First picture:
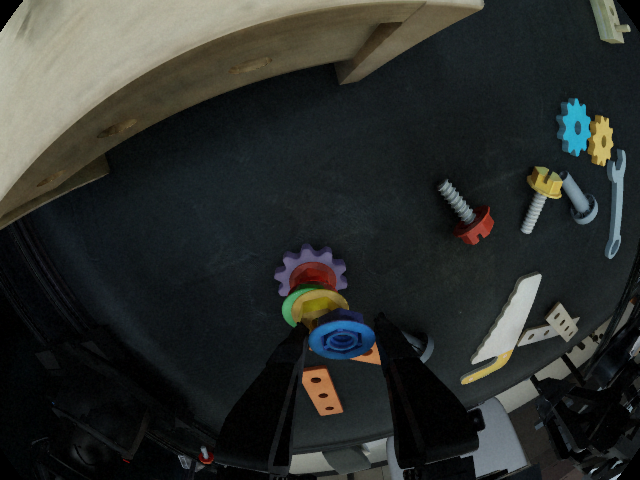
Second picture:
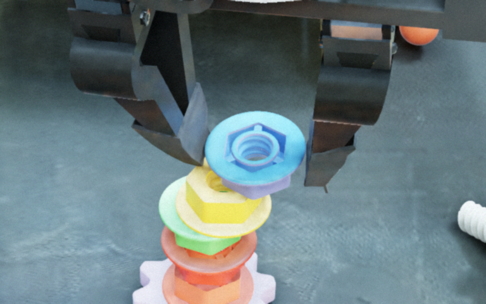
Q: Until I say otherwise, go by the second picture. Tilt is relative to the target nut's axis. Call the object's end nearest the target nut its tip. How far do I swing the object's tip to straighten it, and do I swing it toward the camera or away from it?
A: 5°, toward the camera

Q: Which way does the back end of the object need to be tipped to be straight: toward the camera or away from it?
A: The back end needs to be tipped away from the camera.

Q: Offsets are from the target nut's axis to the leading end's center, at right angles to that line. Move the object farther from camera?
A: No

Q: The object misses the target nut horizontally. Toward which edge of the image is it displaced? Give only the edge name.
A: right

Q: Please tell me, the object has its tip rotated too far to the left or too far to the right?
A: Too far to the right.

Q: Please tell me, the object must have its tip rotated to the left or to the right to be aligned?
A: To the left.
